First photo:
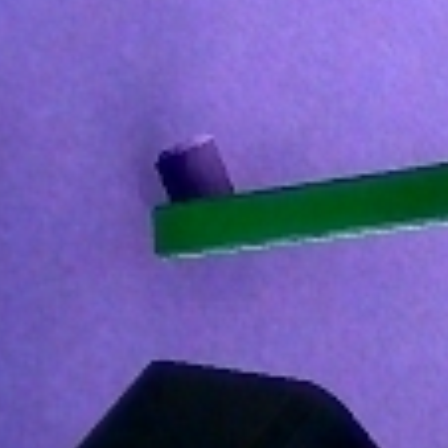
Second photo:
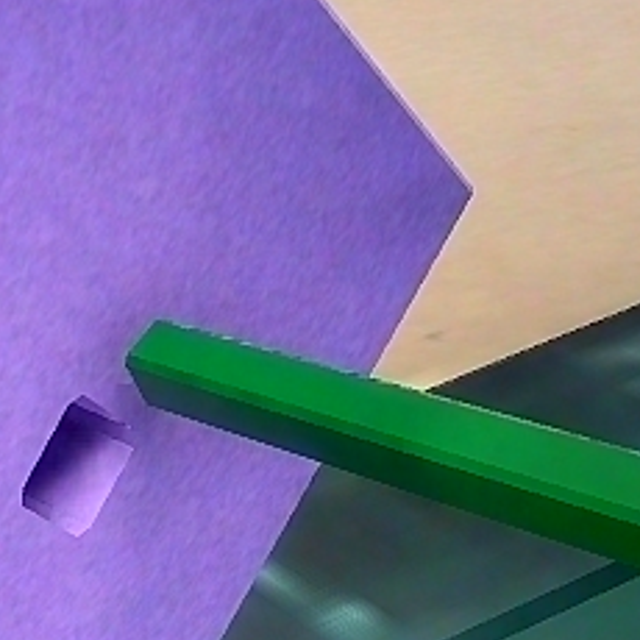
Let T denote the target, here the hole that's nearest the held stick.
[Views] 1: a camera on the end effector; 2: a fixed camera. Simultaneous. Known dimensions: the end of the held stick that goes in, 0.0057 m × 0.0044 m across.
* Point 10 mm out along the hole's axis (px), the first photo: (258,163)
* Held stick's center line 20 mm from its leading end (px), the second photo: (396,436)
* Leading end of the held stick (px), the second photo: (153,362)
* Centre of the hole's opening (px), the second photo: (79,467)

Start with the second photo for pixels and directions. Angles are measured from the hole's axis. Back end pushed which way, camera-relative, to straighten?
Away from the camera.

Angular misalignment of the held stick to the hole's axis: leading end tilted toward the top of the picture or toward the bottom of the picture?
Down

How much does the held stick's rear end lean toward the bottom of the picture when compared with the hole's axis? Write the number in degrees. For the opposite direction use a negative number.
-3

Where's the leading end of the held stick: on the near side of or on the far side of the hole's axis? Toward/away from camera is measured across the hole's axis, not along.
Near side

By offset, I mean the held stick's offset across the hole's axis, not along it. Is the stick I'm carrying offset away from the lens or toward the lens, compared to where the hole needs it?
It's offset toward the lens.
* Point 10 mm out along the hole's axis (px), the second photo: (190,519)
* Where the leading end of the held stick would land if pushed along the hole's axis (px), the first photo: (151,237)

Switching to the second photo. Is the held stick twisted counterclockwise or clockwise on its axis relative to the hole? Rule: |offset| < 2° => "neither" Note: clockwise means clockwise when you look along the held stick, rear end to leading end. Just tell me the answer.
Clockwise

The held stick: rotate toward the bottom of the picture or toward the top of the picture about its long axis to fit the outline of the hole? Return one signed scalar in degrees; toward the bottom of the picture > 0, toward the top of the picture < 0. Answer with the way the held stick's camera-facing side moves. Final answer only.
19

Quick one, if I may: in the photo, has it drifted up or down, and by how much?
Up, 9.0 mm

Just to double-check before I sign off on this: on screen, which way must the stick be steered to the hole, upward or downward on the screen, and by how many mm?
Downward, 9.0 mm
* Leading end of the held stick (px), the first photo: (168,231)
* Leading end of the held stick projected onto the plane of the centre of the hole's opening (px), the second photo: (120,348)
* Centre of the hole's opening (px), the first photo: (199,186)
